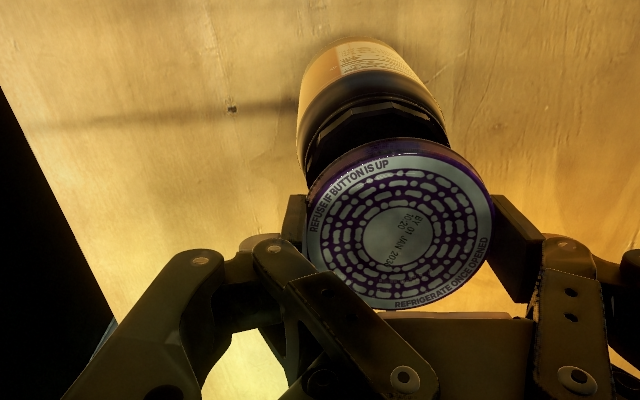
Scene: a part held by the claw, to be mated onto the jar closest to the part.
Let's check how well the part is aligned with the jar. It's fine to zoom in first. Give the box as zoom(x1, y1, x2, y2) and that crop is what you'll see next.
zoom(280, 60, 560, 340)
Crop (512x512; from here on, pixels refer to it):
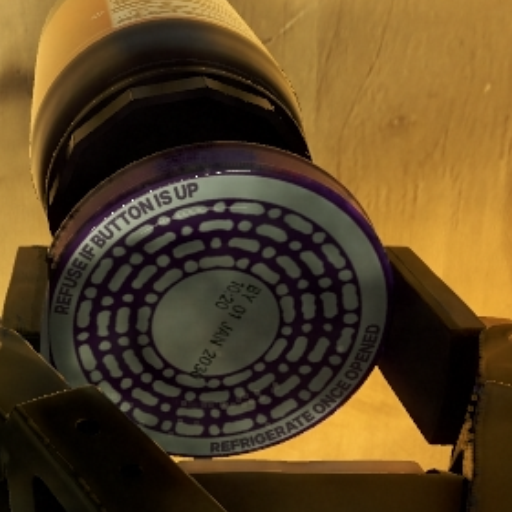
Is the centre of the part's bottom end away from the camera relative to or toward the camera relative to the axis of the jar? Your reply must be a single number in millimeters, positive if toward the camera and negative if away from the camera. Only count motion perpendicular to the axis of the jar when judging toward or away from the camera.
-5
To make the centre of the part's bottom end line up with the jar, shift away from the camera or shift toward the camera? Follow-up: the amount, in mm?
5 mm toward
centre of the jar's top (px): (183, 217)
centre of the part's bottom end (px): (208, 301)
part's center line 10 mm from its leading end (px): (216, 330)
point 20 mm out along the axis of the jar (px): (197, 262)
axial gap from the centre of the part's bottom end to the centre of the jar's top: 27 mm
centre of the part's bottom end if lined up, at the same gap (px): (202, 281)
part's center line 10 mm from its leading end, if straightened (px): (217, 330)
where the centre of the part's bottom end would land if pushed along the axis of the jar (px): (189, 235)
